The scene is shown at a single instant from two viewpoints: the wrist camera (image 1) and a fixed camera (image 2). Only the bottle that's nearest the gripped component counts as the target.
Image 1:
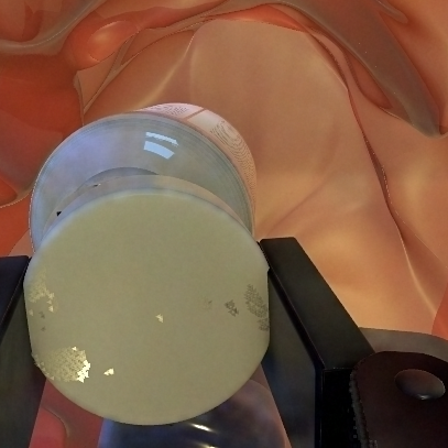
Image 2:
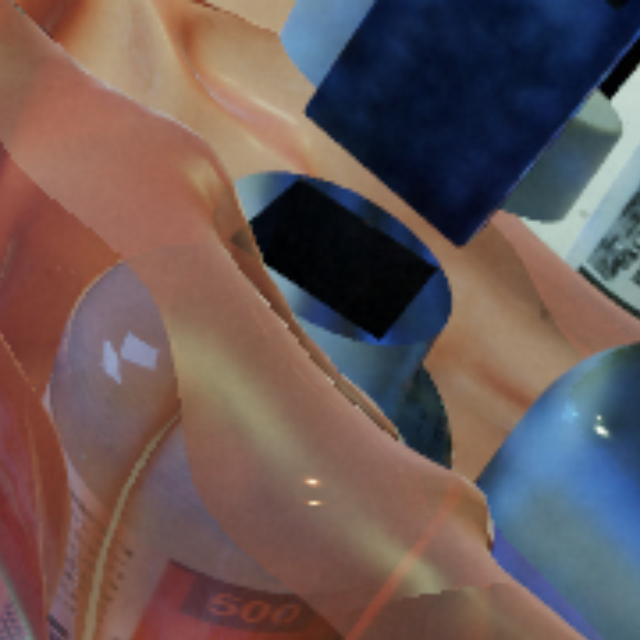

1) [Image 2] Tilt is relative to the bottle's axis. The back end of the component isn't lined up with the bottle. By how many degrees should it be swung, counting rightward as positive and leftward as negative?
-3°
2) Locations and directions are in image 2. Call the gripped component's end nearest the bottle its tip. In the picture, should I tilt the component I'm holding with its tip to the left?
No
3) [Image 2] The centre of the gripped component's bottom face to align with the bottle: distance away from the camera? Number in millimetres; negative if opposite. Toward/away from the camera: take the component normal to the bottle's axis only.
-10.1
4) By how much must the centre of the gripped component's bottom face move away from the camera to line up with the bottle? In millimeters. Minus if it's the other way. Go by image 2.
-10.1
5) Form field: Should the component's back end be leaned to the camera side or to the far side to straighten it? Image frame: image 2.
The back end should be leaned 12° to the camera side.
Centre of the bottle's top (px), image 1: [112, 259]
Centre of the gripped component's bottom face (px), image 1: [147, 287]
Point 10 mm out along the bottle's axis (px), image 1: [98, 275]
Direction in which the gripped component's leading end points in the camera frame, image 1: [0.00, -0.23, 0.97]
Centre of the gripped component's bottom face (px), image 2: [428, 121]
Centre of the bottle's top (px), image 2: [338, 254]
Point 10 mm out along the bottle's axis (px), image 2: [373, 184]
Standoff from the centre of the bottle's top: 15.0 mm
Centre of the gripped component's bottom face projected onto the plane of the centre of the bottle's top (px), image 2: [373, 225]
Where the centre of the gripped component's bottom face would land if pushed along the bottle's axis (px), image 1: [162, 260]
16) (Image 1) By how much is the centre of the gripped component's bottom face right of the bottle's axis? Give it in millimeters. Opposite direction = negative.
+10.4
